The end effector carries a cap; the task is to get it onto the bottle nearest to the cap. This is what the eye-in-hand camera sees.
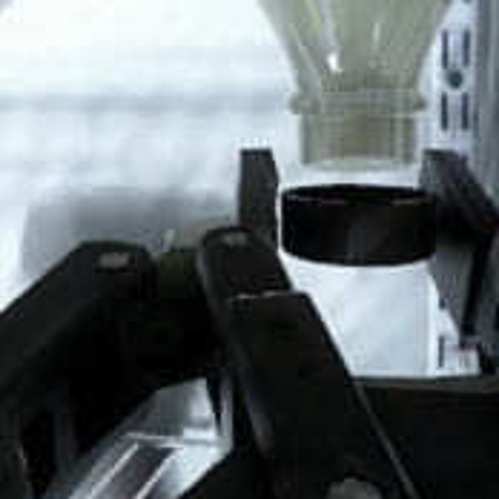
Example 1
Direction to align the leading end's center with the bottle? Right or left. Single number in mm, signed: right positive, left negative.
-0.2
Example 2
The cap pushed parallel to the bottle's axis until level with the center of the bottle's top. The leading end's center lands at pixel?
[358, 171]
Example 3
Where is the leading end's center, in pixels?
[358, 192]
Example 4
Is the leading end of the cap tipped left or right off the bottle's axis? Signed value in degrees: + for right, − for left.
1
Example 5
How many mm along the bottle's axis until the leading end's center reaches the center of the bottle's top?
4.1 mm
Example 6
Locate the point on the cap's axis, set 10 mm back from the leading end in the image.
[357, 243]
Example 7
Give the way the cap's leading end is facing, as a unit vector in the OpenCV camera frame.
[0.00, -0.99, -0.12]
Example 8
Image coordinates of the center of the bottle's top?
[357, 166]
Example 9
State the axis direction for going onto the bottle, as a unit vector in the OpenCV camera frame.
[-0.02, -0.99, -0.12]
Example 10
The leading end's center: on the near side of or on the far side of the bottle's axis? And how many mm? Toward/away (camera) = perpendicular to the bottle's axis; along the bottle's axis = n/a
Hard to tell from this view: somewhere between 21.0 mm to the near side and 4.0 mm to the far side. I'd look again from closer, or from another side.
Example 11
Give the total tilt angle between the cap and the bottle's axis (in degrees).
1
